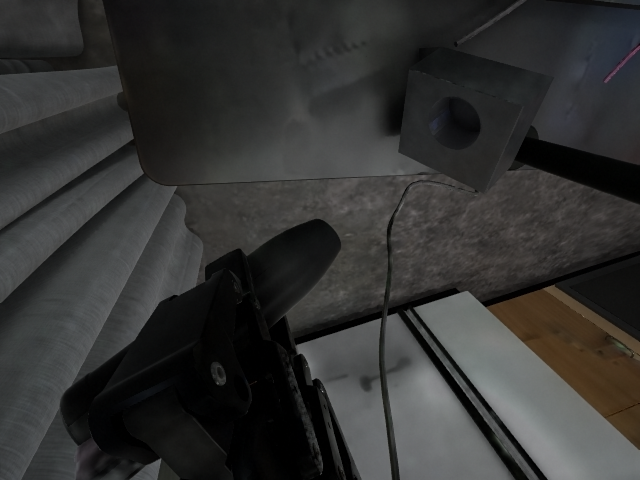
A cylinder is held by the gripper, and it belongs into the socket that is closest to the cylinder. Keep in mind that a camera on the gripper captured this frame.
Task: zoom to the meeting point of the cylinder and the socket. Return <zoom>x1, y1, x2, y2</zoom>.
<zoom>220, 50, 590, 420</zoom>
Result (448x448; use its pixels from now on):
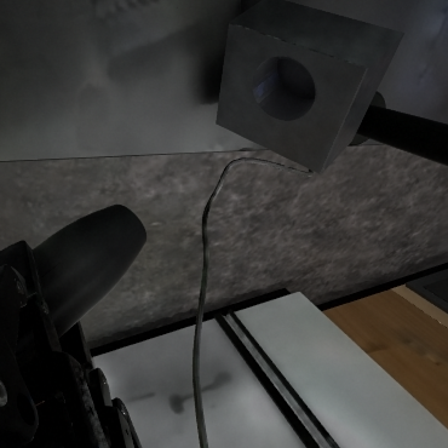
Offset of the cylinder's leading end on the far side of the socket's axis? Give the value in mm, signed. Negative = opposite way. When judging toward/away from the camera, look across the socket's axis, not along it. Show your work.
Leading end at [130, 222], socket at [282, 90]
Gap along the axis ≈ 134.8 mm
Pushed straight in, it lands at [275, 99]
Its miss has a component of 11.0 px further from the camera
Scale that way ≈ 1.37 px/mm
Offset = 11.0 / 1.37 = 8.0 mm
Answer: +8.0
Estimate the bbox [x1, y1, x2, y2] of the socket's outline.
[252, 56, 315, 120]
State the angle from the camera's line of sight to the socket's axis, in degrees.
39°
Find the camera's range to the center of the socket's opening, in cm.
28.0 cm
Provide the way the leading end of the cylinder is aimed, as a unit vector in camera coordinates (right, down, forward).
[0.71, -0.59, 0.39]
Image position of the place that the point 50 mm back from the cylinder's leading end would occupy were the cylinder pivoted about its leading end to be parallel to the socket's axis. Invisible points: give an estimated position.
[56, 286]
